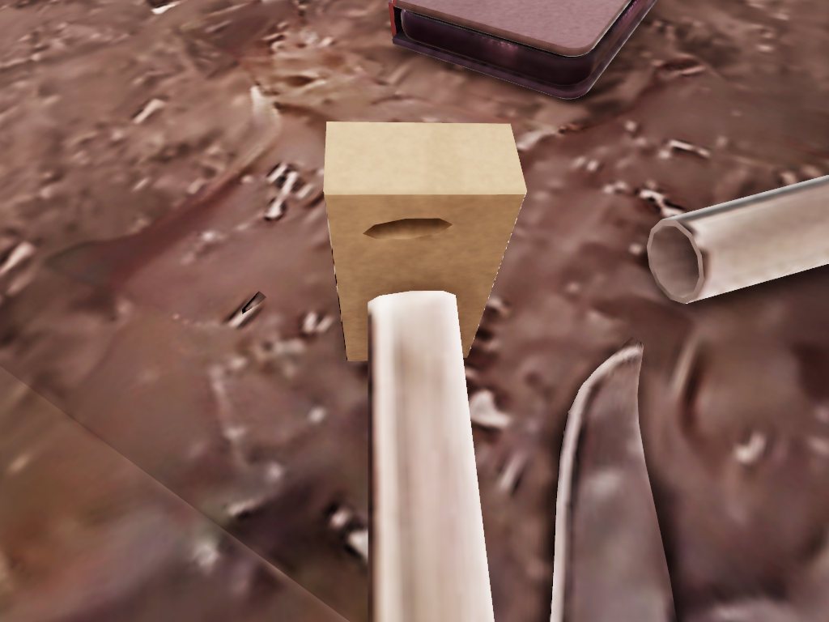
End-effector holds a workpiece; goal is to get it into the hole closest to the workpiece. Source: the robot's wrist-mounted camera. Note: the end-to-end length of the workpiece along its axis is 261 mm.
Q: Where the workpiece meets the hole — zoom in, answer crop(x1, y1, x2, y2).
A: crop(150, 110, 640, 600)
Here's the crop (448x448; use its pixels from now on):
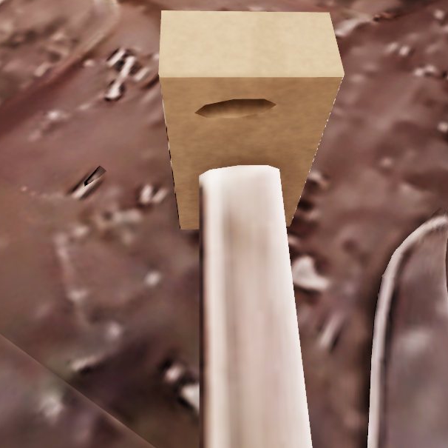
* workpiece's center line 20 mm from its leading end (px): (245, 282)
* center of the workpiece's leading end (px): (239, 172)
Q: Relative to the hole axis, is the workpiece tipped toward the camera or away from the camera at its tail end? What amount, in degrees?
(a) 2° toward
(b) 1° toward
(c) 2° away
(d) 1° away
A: a
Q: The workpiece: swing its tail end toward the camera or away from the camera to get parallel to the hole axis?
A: away
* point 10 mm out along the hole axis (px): (238, 154)
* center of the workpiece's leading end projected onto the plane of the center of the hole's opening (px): (235, 120)
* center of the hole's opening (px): (235, 108)
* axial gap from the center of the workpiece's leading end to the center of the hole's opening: 11.5 mm
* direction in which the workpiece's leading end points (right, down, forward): [-0.05, -0.84, 0.54]
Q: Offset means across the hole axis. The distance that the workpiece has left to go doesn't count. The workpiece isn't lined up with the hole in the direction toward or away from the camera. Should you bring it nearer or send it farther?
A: Nearer
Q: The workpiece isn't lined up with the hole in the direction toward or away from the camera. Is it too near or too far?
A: Too far
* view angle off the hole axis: 50°
